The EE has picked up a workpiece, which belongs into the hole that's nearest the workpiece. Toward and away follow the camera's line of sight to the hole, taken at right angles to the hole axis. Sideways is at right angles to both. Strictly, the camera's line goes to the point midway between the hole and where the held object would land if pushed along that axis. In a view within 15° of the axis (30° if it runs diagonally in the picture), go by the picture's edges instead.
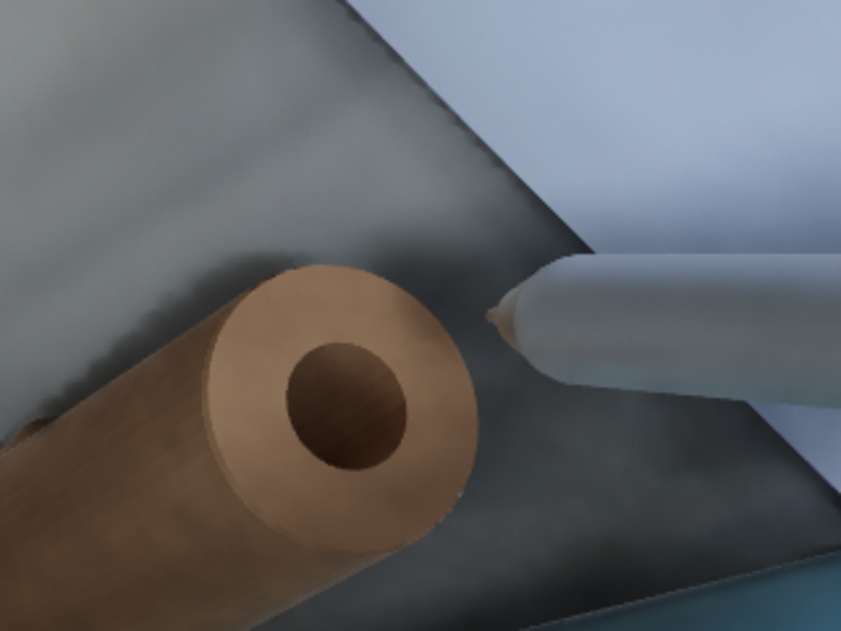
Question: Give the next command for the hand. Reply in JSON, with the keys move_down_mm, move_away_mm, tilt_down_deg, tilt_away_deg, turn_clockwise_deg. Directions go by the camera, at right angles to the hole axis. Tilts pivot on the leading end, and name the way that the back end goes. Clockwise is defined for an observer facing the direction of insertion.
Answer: {"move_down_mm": 0.3, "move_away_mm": 7.9, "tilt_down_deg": -15, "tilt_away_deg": 15, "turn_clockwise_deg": 0}
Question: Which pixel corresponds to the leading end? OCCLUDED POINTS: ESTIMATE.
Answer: [491, 315]
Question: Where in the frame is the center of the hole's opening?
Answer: [347, 405]
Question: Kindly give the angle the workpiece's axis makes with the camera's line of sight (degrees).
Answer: 27
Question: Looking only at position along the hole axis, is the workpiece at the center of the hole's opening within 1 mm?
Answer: no
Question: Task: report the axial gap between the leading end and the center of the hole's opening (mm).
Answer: 30.8
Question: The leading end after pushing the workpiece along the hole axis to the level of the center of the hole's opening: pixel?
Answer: [266, 450]
